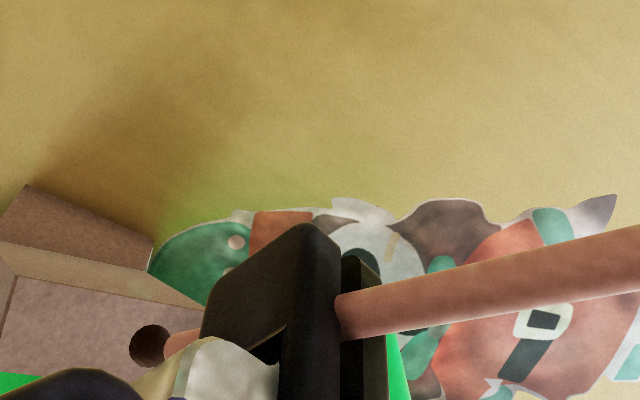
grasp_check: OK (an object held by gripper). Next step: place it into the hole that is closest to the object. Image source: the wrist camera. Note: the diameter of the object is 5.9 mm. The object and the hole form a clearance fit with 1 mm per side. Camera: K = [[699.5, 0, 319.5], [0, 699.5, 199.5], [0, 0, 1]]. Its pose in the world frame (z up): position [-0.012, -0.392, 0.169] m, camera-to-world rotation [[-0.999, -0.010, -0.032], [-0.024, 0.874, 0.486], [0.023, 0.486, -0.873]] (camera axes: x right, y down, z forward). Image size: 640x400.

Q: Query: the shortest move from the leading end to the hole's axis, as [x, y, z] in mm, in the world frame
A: [0.5, 1.6, 1.0]

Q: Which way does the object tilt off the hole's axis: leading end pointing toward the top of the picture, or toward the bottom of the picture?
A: Down

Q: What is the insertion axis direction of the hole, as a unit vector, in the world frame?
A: [0.49, 0.35, -0.80]

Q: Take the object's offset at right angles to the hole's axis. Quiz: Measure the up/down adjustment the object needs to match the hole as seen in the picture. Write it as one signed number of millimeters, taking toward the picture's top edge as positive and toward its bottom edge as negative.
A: -2 mm

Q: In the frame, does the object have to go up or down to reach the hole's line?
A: It has to go down in the frame.

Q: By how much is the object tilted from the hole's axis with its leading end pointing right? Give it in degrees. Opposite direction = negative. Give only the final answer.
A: -15

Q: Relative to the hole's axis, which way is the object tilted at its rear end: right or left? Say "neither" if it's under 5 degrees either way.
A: Right

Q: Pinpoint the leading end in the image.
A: (174, 352)

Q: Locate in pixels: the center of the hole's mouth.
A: (150, 346)

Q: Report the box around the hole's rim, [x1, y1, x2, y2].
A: [128, 324, 172, 367]

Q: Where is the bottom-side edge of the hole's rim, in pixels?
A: (151, 367)

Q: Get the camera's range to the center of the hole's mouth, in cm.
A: 13.2 cm

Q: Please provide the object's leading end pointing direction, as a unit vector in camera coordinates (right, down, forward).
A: [-0.69, 0.26, 0.67]

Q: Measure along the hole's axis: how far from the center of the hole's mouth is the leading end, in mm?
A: 11 mm

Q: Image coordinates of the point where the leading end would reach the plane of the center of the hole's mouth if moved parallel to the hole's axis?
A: (153, 335)

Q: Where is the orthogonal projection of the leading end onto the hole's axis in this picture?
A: (170, 363)
